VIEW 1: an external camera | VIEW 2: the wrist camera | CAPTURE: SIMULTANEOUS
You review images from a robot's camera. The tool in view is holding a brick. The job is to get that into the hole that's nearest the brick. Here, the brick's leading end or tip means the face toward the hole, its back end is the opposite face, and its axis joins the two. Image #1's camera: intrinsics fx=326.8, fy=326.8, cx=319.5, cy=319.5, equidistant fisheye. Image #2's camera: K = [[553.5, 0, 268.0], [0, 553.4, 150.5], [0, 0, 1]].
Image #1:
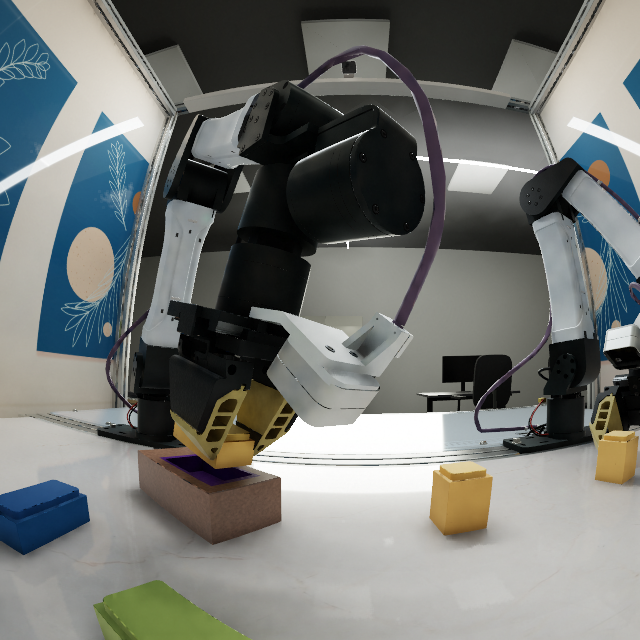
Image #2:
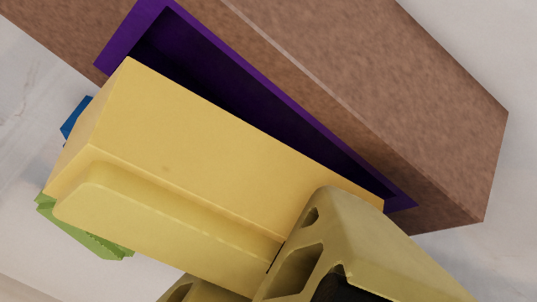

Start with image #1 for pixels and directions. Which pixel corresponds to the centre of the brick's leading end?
[209, 450]
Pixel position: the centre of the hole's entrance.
[205, 467]
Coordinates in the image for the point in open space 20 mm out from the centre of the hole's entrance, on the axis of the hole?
[205, 441]
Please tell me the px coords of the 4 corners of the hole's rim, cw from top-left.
[164, 458], [202, 454], [253, 474], [210, 483]
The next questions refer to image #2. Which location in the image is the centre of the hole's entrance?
[250, 132]
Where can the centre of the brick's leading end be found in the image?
[231, 158]
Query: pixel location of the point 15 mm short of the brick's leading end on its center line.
[213, 219]
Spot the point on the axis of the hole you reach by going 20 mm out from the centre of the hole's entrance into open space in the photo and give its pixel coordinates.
[214, 198]
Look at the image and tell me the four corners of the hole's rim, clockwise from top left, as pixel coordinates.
[166, 5], [397, 196], [308, 220], [112, 72]
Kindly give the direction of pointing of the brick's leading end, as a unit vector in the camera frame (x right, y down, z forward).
[0.22, -0.84, 0.49]
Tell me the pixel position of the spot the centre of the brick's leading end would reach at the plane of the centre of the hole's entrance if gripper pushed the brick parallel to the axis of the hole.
[253, 118]
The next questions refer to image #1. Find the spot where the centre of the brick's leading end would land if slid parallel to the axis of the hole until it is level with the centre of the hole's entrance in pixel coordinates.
[209, 465]
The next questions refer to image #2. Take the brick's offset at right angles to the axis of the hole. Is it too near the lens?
Yes
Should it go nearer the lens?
No
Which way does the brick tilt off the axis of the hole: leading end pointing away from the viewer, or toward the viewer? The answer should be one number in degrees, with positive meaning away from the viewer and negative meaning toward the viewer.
-0.2
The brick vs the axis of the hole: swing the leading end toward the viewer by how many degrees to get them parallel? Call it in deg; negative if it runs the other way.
-0.2
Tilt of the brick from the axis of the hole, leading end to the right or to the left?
Left
